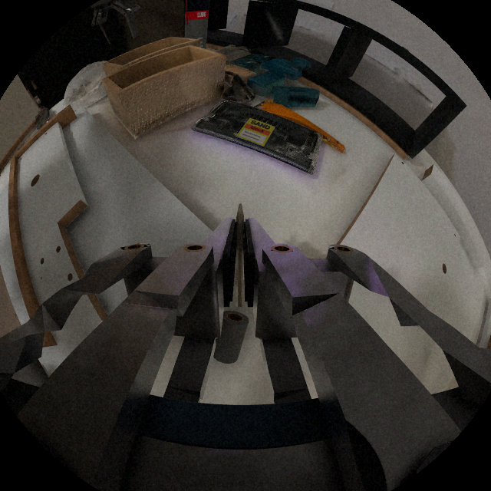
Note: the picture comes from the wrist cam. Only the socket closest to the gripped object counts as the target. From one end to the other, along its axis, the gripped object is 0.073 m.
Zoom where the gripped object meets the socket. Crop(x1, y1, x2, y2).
crop(190, 240, 290, 340)
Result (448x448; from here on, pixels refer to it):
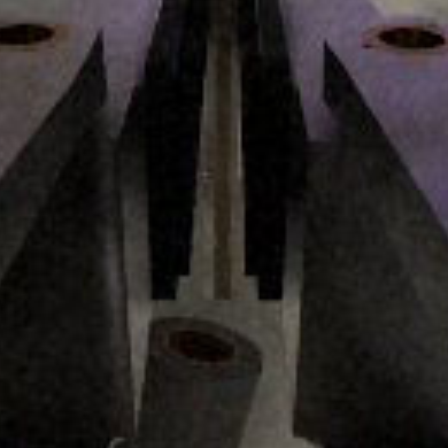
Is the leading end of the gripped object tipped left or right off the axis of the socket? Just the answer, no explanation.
Right
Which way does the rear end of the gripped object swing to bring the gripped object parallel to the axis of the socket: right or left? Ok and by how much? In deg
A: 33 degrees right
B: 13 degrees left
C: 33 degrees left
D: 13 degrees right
D
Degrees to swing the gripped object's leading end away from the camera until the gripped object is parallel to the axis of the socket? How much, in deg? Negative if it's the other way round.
-2
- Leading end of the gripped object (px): (222, 293)
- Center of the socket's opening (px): (201, 345)
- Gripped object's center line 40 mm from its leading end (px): (223, 52)
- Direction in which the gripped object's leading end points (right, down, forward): [-0.01, 0.99, 0.11]
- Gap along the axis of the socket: 11 mm
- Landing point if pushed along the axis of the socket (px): (207, 349)
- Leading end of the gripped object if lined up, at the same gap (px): (215, 289)
